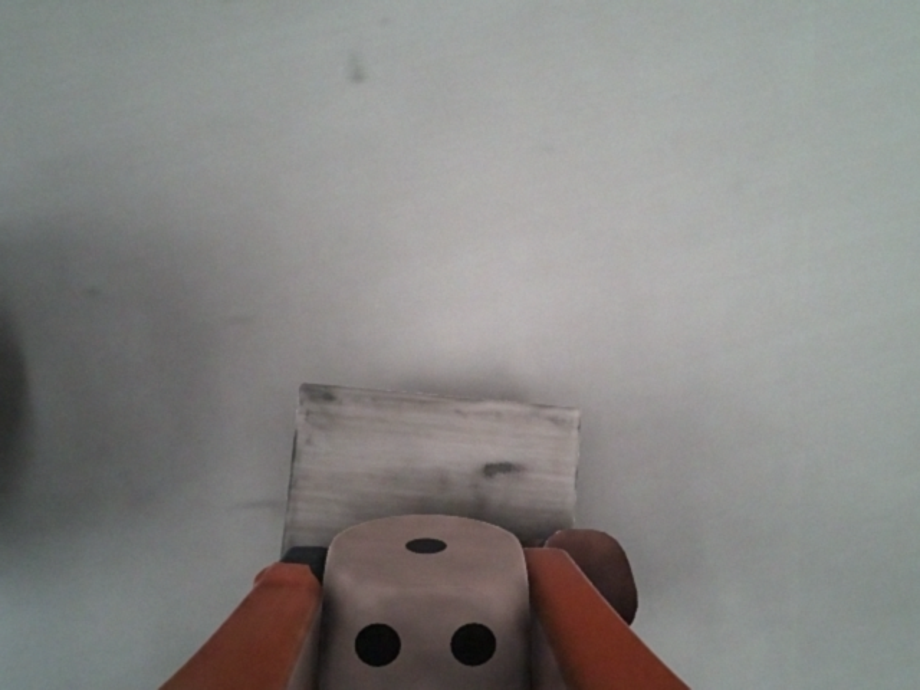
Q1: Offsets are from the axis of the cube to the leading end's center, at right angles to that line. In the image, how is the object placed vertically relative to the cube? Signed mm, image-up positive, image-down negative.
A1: -7.8 mm
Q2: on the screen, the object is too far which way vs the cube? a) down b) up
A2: a
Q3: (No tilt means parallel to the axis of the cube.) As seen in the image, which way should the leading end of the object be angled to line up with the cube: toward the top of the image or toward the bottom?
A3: bottom
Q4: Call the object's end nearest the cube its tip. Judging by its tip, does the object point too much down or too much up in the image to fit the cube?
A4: up
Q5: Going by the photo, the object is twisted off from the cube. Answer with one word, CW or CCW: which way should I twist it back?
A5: CW
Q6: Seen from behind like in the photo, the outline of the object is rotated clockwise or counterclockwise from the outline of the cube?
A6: counterclockwise
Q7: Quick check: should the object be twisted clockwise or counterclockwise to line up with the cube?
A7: clockwise
